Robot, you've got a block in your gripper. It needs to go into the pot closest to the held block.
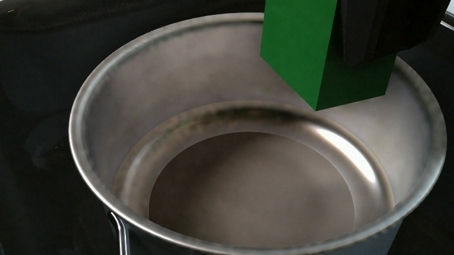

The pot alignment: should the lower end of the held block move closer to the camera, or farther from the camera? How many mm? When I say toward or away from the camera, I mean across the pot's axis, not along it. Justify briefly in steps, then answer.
Bottom at [319, 74], pot at [254, 100]
Gap along the axis ≈ 5.0 mm
Pushed straight in, it lands at [317, 86]
Its miss has a component of 19.8 px farther from the camera
Scale that way ≈ 1.79 px/mm
Offset = 19.8 / 1.79 = 11.1 mm
So: closer, 11.1 mm

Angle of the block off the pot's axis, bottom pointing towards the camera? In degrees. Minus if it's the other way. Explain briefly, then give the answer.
If it were straight, the block would be seen about 55° from end-on
It's seen about 60° from end-on
Its tail end leans 60 - 55 = 5° farther from the camera, so its bottom points closer to the camera
So: 5

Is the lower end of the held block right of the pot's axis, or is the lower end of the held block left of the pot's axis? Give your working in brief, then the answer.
Bottom at [319, 74], pot at [254, 100]
Gap along the axis ≈ 5.0 mm
Pushed straight in, it lands at [317, 86]
Its miss has a component of 61.0 px right
Scale that way ≈ 2.95 px/mm
Offset = 61.0 / 2.95 = 20.7 mm
So: right

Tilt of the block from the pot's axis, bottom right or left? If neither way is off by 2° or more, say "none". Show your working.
Bottom at [319, 74]
20 mm back along its center line: [329, 19]
If it were straight, that would be at [326, 22]
The difference has a component of 2.9 px right
At about 3.23 px/mm, that's 2.9 / 3.23 = 0.9 mm
Its tail end leans asin(0.9 / 20) = 3° that way, so its bottom points left
So: left

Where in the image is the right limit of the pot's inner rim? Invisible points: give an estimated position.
[434, 116]

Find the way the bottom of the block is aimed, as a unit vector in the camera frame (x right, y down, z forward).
[-0.05, 0.80, 0.60]

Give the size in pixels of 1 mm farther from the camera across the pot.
1.9

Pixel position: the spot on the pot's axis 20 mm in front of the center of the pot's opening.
[256, 49]

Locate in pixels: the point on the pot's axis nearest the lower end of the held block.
[255, 88]
